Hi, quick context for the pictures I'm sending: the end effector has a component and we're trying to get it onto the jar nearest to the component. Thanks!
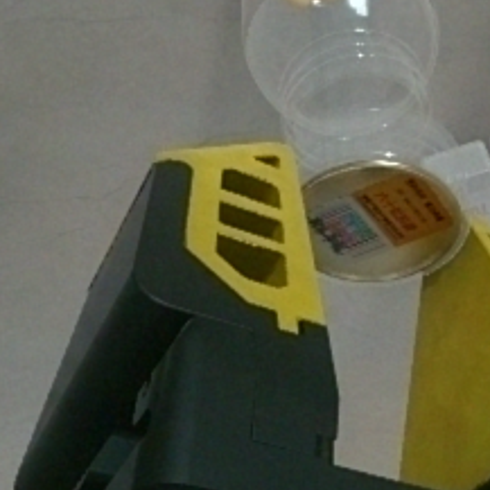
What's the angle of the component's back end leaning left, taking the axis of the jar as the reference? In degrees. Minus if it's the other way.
+6

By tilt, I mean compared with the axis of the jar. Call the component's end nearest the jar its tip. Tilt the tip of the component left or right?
Left

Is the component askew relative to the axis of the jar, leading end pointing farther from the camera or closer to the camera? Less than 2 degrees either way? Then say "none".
none
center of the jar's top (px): (360, 128)
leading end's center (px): (370, 173)
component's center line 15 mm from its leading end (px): (373, 227)
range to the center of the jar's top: 18.4 cm
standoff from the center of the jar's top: 16 mm
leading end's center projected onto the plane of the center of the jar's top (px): (360, 123)
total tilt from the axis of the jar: 6 degrees
